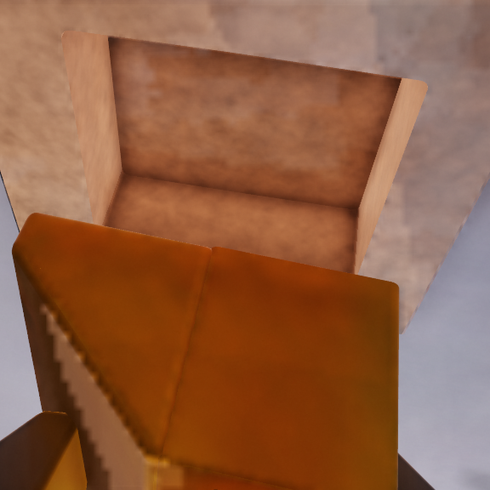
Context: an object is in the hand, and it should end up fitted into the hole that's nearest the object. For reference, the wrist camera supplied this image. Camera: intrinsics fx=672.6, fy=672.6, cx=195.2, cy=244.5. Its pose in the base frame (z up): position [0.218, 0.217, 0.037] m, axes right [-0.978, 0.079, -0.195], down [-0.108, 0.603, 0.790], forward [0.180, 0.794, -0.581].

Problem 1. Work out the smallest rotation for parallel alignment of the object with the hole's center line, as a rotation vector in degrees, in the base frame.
[-7, 0, 0]
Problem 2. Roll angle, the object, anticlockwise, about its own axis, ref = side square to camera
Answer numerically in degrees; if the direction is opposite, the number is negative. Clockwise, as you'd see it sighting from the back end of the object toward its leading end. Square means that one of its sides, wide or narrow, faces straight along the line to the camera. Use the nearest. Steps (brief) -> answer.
Across its leading end, its midline runs from (46, 316) to (353, 382)
Square to the camera, that would run from (45, 311) to (351, 387)
So it's rolled about 3° anticlockwise
Answer: 3
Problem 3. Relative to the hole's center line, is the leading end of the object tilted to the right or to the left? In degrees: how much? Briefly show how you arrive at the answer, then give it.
Leading end at (197, 349)
10 mm back along its center line: (175, 439)
If it were straight, that would be at (176, 444)
The difference has a component of 2.1 px to the left
At about 10.9 px/mm, that's 2.1 / 10.9 = 0.2 mm
Its back end leans asin(0.2 / 10) = 1° that way, so its leading end points to the right
Answer: right, 1°
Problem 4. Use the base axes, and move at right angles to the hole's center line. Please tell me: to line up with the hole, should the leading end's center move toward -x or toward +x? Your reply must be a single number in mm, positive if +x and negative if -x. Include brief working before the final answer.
Move to the right ≈ -0.6 mm, along [-0.98, 0.18, 0.00]
Move away from the viewer ≈ -1.9 mm, along [0.18, 0.98, 0.00]
x: -0.6 × -0.98 + -1.9 × 0.18 = 0.2 mm
Answer: 0.2
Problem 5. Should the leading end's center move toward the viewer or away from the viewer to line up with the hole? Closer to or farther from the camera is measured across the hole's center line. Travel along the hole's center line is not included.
toward
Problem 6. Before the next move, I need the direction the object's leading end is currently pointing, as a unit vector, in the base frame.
[0.00, 0.11, -0.99]
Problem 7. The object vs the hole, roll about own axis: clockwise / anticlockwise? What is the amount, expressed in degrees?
clockwise, 2°
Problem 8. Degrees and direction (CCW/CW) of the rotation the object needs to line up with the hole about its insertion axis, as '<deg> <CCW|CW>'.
2 CCW
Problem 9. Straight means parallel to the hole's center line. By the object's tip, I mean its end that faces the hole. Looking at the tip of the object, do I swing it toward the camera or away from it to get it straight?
Toward
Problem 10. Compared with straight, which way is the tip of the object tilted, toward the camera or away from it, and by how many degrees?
Away from the camera, 6°
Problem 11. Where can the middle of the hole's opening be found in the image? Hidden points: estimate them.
(229, 180)
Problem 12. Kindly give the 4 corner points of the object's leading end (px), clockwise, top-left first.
(29, 205), (402, 281), (319, 453), (58, 395)
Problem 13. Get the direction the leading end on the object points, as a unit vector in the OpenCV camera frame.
[0.20, -0.72, 0.67]
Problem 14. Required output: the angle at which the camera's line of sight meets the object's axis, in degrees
57°
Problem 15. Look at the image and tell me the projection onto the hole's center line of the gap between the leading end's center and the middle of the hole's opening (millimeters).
21.4 mm
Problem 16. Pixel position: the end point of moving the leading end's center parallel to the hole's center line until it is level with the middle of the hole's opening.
(231, 191)
